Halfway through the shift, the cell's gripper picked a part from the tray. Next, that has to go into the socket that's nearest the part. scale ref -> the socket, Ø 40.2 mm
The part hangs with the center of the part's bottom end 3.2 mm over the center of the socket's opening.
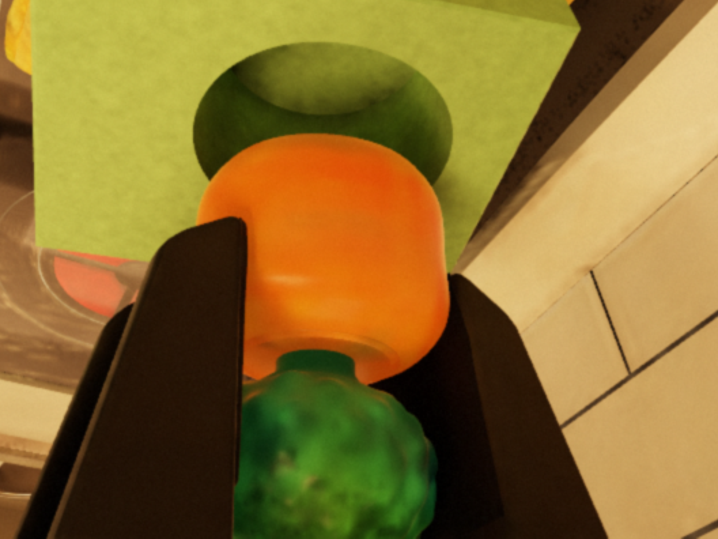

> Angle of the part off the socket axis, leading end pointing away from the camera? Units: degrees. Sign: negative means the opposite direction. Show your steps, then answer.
If it were straight, the part would be seen about 49° from end-on
It's seen about 59° from end-on
Its back end leans 59 - 49 = 10° away from the camera, so its leading end points toward the camera
=> -10
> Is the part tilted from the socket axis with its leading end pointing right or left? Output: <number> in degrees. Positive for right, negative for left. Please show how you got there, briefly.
Leading end at (320, 191)
30 mm back along its center line: (314, 402)
If it were straight, that would be at (318, 383)
The difference has a component of 3.5 px left
At about 8.1 px/mm, that's 3.5 / 8.1 = 0.4 mm
Its back end leans asin(0.4 / 30) = 1° that way, so its leading end points right
=> 1
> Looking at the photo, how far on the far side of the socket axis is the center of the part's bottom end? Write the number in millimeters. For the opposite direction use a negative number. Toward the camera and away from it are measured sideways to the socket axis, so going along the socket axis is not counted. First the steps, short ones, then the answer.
Leading end at (320, 191), socket at (322, 144)
Gap along the axis ≈ 3.2 mm
Pushed straight in, it lands at (321, 176)
Its miss has a component of 31.2 px away from the camera
Scale that way ≈ 4.48 px/mm
Offset = 31.2 / 4.48 = 7.0 mm
=> 7.0
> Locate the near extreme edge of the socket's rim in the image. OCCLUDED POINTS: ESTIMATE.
(324, 39)
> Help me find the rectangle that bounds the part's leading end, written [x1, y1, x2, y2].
[214, 128, 427, 242]
